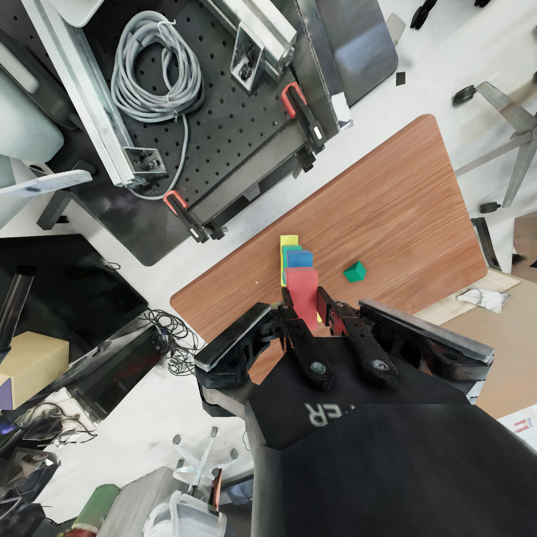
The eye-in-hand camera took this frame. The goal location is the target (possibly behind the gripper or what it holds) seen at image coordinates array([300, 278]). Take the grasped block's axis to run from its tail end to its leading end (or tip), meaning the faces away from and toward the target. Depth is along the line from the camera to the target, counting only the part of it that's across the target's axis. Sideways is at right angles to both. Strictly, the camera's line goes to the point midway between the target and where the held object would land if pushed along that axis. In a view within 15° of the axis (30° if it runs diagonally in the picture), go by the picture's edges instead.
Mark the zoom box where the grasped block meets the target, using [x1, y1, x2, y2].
[240, 230, 360, 350]
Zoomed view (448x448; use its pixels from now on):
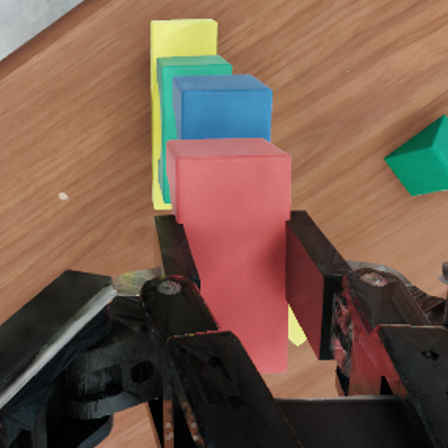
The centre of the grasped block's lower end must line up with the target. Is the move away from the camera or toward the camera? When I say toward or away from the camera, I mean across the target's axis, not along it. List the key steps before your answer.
Leading end at (214, 234), target at (225, 181)
Gap along the axis ≈ 14.3 mm
Pushed straight on, it lands at (207, 216)
Its miss has a component of 24.3 px away from the camera
Scale that way ≈ 2.83 px/mm
Offset = 24.3 / 2.83 = 8.6 mm
=> toward
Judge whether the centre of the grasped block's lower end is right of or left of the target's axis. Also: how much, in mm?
10.2 mm left
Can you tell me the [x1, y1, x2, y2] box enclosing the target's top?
[180, 88, 274, 266]
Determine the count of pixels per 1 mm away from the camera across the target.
2.9
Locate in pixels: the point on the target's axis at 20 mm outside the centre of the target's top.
(238, 204)
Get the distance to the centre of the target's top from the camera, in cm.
20.2 cm
